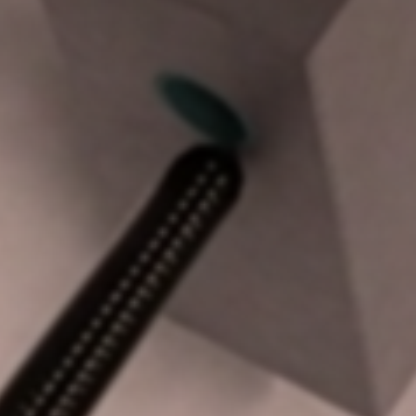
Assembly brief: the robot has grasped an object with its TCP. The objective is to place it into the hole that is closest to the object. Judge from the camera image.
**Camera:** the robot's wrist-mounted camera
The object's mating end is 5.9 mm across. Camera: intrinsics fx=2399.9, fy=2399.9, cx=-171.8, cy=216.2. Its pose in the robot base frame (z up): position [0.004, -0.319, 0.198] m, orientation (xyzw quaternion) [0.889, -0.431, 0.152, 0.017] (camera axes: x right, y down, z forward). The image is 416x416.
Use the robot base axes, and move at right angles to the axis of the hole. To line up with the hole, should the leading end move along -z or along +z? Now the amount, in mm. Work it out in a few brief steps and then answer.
Move right ≈ -3.0 mm, along [0.00, -0.96, 0.28]
Move to the far side ≈ -4.2 mm, along [0.00, -0.28, -0.96]
z: -3.0 × 0.28 + -4.2 × -0.96 = 3.2 mm
=> +z, 3.2 mm

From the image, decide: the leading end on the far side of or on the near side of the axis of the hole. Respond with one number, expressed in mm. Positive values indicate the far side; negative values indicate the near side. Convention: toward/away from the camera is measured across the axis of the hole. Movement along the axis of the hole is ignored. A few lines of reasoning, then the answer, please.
Leading end at (226, 152), hole at (204, 110)
Gap along the axis ≈ 0.1 mm
Pushed straight in, it lands at (226, 152)
Its miss has a component of 21.7 px to the far side
Scale that way ≈ 5.19 px/mm
Offset = 21.7 / 5.19 = 4.2 mm
=> 4.2

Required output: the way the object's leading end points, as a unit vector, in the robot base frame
[1.00, -0.03, -0.07]

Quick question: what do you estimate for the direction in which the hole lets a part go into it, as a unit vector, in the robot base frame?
[1.00, 0.00, 0.00]

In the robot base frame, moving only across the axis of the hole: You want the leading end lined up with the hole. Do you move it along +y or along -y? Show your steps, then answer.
Move right ≈ -3.0 mm, along [0.00, -0.96, 0.28]
Move to the far side ≈ -4.2 mm, along [0.00, -0.28, -0.96]
y: -3.0 × -0.96 + -4.2 × -0.28 = 4.1 mm
=> +y

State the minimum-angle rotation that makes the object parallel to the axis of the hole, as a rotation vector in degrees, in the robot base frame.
[0, -4, 2]

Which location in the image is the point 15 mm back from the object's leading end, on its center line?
(114, 308)

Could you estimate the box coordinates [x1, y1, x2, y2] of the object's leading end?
[197, 130, 254, 175]

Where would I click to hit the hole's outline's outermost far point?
(193, 125)

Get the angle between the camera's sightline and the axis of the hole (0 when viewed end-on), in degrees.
68°

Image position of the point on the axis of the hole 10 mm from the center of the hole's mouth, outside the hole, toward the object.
(127, 218)

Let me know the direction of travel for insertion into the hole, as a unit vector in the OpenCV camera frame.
[0.58, -0.77, 0.26]

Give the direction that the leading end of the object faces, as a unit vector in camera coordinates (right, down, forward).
[0.58, -0.74, 0.33]

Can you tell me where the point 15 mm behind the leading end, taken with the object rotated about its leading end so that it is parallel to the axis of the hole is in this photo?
(112, 313)
